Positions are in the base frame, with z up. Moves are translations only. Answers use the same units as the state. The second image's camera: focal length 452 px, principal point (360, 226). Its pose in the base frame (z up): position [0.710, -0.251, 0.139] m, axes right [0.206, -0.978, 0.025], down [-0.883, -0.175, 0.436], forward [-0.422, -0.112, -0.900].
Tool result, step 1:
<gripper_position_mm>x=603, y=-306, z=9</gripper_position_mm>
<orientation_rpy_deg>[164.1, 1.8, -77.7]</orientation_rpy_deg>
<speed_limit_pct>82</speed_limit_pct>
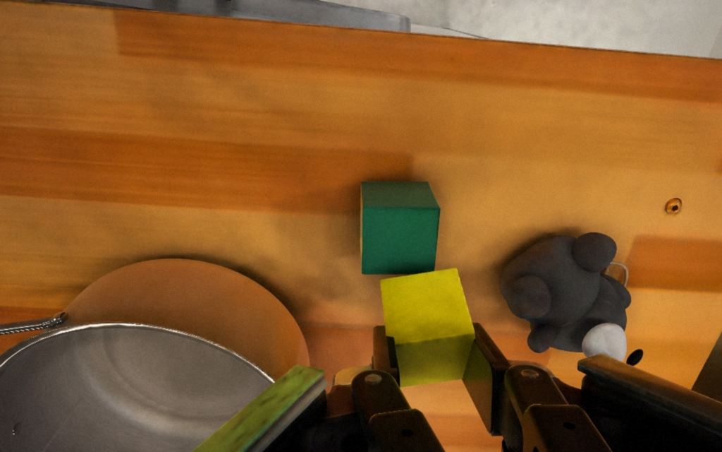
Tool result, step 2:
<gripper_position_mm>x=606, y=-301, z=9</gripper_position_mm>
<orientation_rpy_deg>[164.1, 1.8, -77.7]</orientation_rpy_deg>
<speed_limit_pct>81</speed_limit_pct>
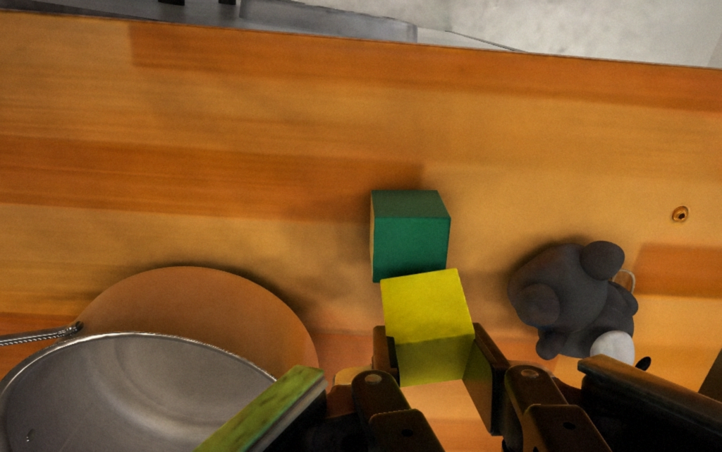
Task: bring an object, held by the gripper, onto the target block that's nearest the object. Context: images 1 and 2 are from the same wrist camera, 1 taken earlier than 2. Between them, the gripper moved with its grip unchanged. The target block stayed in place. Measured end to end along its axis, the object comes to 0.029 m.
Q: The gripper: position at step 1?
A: x=603, y=-306, z=9
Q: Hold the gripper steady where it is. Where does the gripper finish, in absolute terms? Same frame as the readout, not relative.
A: x=606, y=-301, z=9
